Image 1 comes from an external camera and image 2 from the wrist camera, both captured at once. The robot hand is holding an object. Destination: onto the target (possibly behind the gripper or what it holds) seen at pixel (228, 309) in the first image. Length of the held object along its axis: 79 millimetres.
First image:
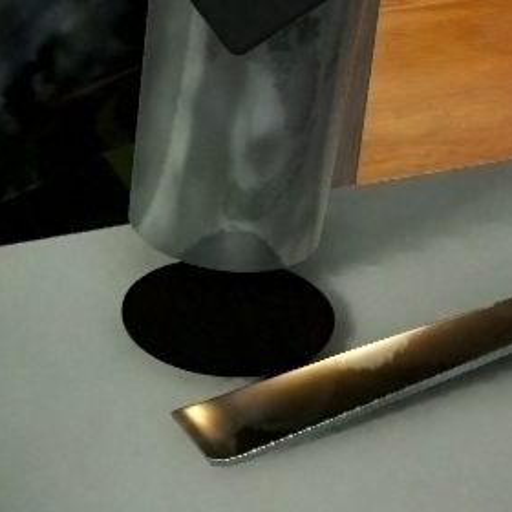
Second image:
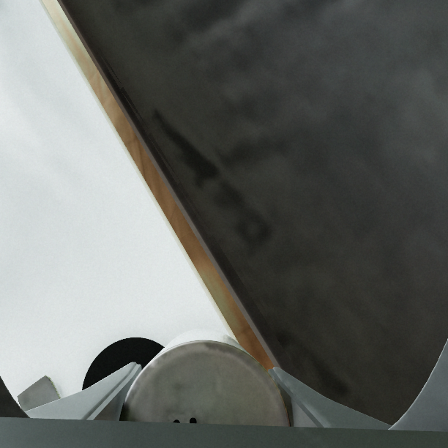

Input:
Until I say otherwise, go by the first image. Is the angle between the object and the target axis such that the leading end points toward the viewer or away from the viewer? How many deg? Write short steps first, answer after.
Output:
If it were straight, the object would be seen about 62° from end-on
It's seen about 63° from end-on
Its rear end leans 63 - 62 = 1° away from the viewer, so its leading end points toward the viewer
Answer: 1° toward
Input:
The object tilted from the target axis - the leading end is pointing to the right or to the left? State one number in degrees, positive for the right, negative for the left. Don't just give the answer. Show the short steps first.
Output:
Leading end at (224, 223)
20 mm back along its center line: (240, 110)
If it were straight, that would be at (231, 110)
The difference has a component of 8.7 px to the right
At about 6.34 px/mm, that's 8.7 / 6.34 = 1.4 mm
Its rear end leans asin(1.4 / 20) = 4° that way, so its leading end points to the left
Answer: -4
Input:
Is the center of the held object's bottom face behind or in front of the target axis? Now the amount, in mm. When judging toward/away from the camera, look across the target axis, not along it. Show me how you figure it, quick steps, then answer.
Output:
Leading end at (224, 223), target at (228, 309)
Gap along the axis ≈ 3.2 mm
Pushed straight on, it lands at (223, 240)
Its miss has a component of 68.6 px away from the viewer
Scale that way ≈ 3.12 px/mm
Offset = 68.6 / 3.12 = 22.0 mm
Answer: 22.0 mm behind
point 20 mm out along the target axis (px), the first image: (236, 191)
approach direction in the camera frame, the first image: [-0.05, 0.82, 0.57]
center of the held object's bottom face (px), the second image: (203, 385)
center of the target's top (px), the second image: (133, 394)
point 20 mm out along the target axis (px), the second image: (124, 398)
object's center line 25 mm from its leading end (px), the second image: (204, 396)
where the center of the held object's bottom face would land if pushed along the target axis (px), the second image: (204, 385)
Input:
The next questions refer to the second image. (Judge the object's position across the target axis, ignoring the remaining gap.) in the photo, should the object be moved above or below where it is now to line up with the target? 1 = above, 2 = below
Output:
2
